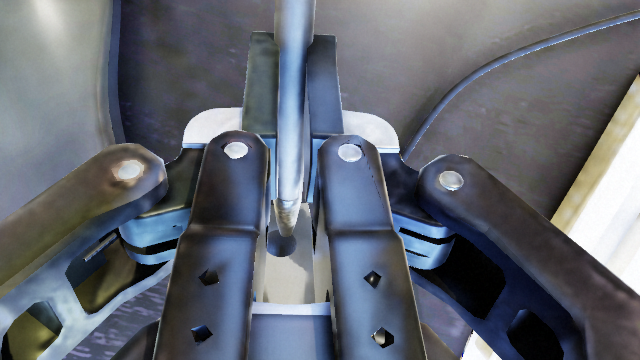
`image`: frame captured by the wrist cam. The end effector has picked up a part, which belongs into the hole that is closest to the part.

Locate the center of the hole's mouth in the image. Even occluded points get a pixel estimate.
[280, 243]
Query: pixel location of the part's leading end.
[285, 232]
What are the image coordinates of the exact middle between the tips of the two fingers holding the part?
[292, 65]
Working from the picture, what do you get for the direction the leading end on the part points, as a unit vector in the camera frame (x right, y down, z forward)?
[-0.07, 0.68, 0.73]
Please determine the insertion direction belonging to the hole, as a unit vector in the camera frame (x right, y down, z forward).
[-0.15, 0.68, 0.72]
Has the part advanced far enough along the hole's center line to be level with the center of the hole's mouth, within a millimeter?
Yes
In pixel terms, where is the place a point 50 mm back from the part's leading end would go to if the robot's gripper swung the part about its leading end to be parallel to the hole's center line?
[305, 120]
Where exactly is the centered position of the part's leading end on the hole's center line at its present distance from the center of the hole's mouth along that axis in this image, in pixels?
[280, 242]
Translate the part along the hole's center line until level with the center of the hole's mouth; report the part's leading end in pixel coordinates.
[285, 233]
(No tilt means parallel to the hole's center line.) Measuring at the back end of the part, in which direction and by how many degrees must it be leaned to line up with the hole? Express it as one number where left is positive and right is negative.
-4.5°
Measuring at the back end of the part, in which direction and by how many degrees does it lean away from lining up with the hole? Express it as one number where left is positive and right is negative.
+4.5°
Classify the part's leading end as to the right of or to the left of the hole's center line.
Right
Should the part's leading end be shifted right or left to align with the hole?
Left
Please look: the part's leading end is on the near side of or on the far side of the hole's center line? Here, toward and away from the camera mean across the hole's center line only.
Far side
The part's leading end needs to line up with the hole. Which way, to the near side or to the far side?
Near side
